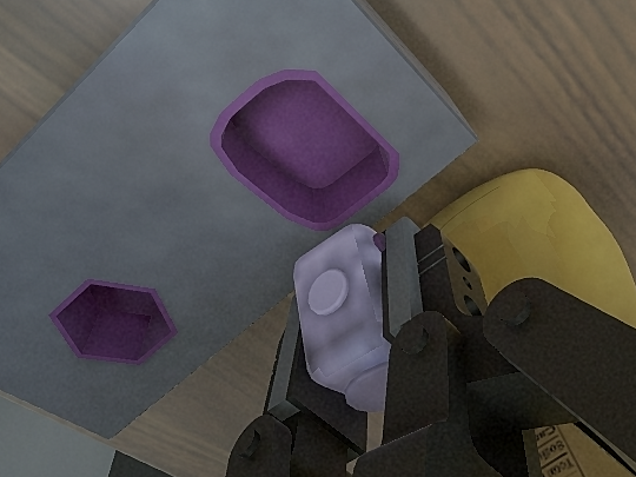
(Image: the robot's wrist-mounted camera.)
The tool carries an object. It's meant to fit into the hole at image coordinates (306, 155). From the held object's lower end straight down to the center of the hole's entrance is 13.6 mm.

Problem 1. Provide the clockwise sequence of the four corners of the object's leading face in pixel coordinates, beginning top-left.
(291, 258), (353, 213), (425, 264), (368, 301)
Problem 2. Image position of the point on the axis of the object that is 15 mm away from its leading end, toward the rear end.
(373, 311)
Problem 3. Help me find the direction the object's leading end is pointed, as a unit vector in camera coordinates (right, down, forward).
[-0.21, -0.65, 0.73]
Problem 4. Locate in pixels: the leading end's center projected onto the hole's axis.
(308, 182)
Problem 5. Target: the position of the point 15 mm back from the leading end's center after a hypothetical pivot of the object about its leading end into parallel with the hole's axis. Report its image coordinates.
(369, 302)
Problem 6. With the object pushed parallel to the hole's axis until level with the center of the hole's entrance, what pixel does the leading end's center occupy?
(355, 230)
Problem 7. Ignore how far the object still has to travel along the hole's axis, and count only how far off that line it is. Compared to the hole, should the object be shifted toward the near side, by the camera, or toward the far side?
Toward the near side, 24.9 mm.
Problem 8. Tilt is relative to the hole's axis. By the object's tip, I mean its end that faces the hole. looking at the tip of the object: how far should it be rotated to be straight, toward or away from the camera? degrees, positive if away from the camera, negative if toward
+13°
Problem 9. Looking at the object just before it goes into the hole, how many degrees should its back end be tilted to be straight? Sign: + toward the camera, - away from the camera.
+13°
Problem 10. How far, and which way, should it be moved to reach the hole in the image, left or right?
10.2 mm left
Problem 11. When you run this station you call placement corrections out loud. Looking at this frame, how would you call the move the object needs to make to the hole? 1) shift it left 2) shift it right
1
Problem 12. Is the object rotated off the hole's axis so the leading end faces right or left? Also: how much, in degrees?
3 degrees left
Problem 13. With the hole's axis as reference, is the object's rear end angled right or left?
right
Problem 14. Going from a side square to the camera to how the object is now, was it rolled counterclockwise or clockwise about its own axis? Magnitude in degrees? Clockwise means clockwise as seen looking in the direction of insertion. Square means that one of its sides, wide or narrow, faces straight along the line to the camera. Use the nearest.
31 degrees counterclockwise
